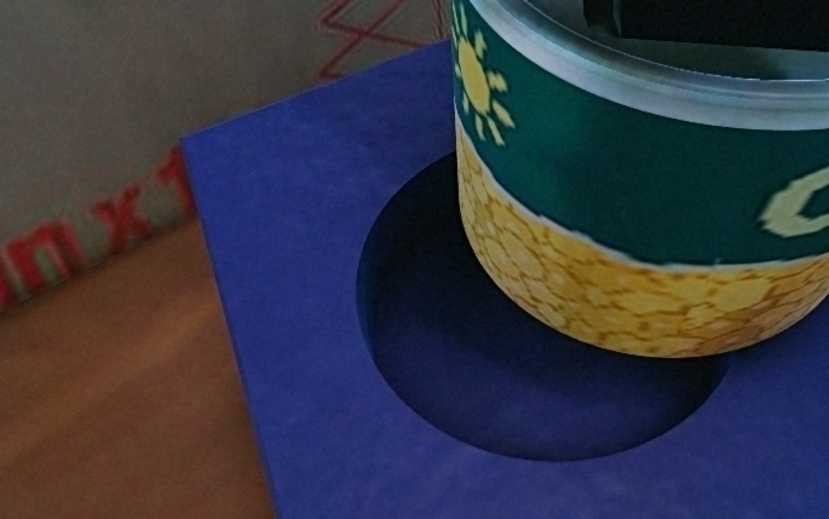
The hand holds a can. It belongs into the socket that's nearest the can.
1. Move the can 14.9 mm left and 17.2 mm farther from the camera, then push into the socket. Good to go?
Not yet. That move goes the wrong way. Shift the can 14.9 mm left and 17.2 mm closer to the camera. Then guide it straight in.
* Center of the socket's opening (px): (540,275)
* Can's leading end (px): (645,189)
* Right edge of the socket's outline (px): (746,309)
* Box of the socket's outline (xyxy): [356, 131, 746, 459]
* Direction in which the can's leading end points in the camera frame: [0.15, 0.48, 0.87]
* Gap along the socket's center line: 5.8 mm
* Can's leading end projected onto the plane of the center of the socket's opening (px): (640,209)
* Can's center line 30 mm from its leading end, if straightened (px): (680,58)
